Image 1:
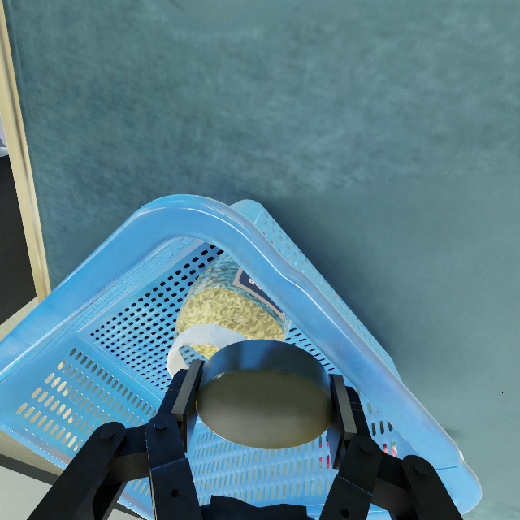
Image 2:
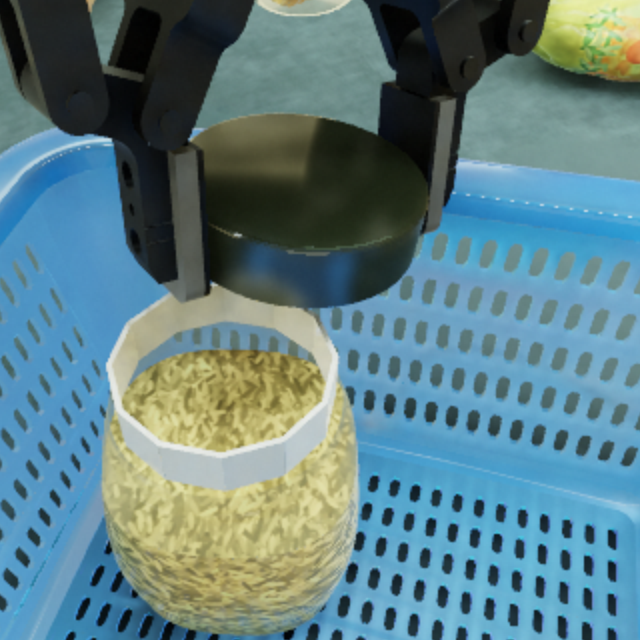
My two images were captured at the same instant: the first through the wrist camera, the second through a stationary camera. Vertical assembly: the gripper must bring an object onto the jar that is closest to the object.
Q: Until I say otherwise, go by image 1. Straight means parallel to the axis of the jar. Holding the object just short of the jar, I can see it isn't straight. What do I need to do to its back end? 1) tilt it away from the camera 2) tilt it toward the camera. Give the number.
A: 1
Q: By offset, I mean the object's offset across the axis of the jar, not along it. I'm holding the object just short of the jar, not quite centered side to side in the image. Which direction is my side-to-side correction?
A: Leftward.
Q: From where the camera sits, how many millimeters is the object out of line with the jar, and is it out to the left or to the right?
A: 30 mm, to the right
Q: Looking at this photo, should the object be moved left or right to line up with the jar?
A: It should be moved left.
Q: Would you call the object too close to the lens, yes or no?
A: Yes
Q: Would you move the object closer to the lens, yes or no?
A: No
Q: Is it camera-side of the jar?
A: Yes.
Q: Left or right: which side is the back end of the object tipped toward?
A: Right
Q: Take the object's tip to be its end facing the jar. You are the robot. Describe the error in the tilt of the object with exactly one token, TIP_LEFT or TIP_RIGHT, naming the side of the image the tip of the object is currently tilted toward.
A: TIP_LEFT
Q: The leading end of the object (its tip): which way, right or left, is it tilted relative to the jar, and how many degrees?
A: Left, 7°
